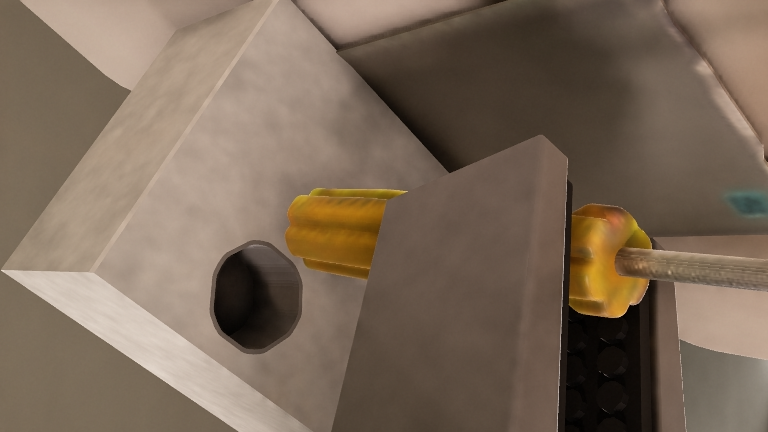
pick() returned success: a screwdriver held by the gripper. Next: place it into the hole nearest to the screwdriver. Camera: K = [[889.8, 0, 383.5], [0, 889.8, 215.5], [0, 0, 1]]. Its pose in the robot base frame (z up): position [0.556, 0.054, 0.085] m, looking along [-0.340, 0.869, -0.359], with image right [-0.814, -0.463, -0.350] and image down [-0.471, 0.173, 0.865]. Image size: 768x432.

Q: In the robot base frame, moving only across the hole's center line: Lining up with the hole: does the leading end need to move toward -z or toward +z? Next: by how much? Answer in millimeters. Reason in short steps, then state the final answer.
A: Move toward the bottom of the picture ≈ 11.0 mm, along [-0.45, 0.13, 0.89]
Move away from the viewer ≈ 3.4 mm, along [-0.85, 0.25, -0.46]
z: 11.0 × 0.89 + 3.4 × -0.46 = 8.2 mm
Answer: 8.2 mm +z
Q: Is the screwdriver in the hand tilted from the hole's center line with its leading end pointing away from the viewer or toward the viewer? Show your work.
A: Leading end at (313, 227)
50 mm back along its center line: (565, 252)
If it were straight, that would be at (588, 215)
The difference has a component of 21.3 px toward the viewer
At about 5.45 px/mm, that's 21.3 / 5.45 = 3.9 mm
Its rear end leans asin(3.9 / 50) = 4° that way, so its leading end points away from the viewer
Answer: Away
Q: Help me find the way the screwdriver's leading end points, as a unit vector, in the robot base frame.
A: [0.25, 0.96, -0.11]
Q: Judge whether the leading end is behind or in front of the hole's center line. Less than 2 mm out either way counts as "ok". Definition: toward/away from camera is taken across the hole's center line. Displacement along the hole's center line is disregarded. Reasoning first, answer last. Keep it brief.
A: Leading end at (313, 227), hole at (258, 295)
Gap along the axis ≈ 19.3 mm
Pushed straight in, it lands at (243, 230)
Its miss has a component of 16.7 px toward the viewer
Scale that way ≈ 4.96 px/mm
Offset = 16.7 / 4.96 = 3.4 mm
Answer: In front
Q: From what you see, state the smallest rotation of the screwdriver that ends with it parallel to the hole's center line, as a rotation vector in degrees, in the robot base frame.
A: [6, -2, -2]
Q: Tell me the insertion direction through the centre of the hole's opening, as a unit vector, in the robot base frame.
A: [0.28, 0.96, 0.00]
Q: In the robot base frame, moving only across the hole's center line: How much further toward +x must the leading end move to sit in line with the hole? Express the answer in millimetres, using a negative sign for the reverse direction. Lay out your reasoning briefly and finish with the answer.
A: Move toward the bottom of the picture ≈ 11.0 mm, along [-0.45, 0.13, 0.89]
Move away from the viewer ≈ 3.4 mm, along [-0.85, 0.25, -0.46]
x: 11.0 × -0.45 + 3.4 × -0.85 = -7.8 mm
Answer: -7.8
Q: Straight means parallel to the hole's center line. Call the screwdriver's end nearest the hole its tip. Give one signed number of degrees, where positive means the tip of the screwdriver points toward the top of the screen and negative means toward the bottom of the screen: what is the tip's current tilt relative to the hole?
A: 5
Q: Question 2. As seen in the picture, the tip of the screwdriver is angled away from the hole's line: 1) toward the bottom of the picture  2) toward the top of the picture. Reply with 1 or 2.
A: 2
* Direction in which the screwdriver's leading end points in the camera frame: [-0.61, -0.04, 0.79]
